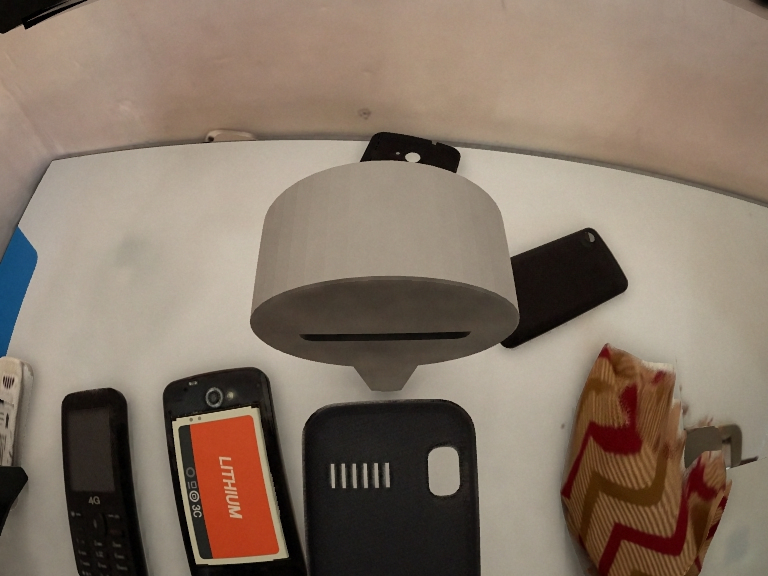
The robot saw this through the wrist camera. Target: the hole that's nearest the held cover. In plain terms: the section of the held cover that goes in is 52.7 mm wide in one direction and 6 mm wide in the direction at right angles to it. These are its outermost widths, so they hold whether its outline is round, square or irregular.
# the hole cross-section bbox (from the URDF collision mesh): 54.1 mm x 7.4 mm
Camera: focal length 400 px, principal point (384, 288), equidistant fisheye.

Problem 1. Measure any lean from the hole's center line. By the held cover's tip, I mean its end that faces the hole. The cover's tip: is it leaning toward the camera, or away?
toward
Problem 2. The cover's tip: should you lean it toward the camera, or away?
away
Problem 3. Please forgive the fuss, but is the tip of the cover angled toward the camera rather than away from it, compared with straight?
Yes
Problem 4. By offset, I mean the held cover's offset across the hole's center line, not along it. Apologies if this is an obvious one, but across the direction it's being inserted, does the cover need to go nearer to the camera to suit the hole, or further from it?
nearer
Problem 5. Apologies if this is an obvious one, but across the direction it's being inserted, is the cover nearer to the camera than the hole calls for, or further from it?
further
